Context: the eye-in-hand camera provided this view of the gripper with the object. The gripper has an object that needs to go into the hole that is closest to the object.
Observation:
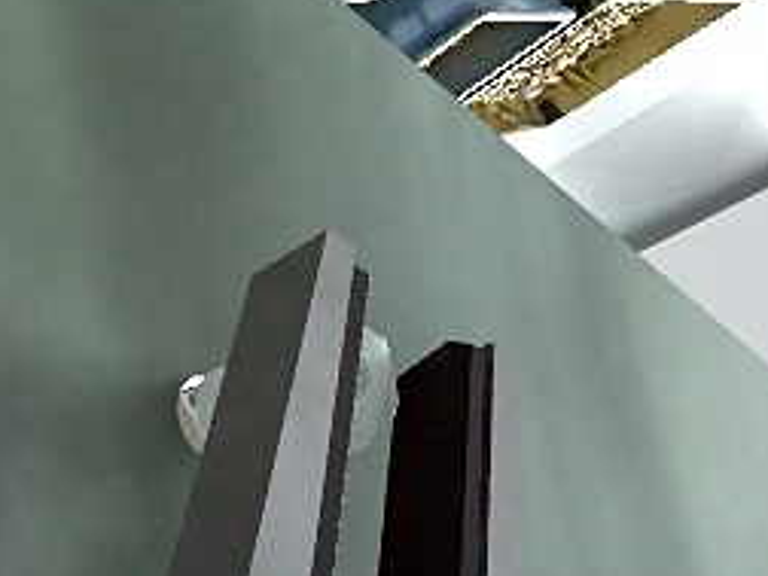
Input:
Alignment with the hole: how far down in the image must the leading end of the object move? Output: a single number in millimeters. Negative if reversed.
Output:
0.1
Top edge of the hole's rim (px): (195,375)
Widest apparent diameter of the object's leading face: 87 px
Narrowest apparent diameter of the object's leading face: 66 px
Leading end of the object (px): (227,410)
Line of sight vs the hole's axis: 43°
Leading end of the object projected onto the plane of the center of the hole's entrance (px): (210,416)
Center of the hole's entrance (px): (211,417)

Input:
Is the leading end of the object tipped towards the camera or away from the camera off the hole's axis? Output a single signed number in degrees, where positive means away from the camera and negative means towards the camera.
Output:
7
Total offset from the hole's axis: 0.1 mm
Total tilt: 7°
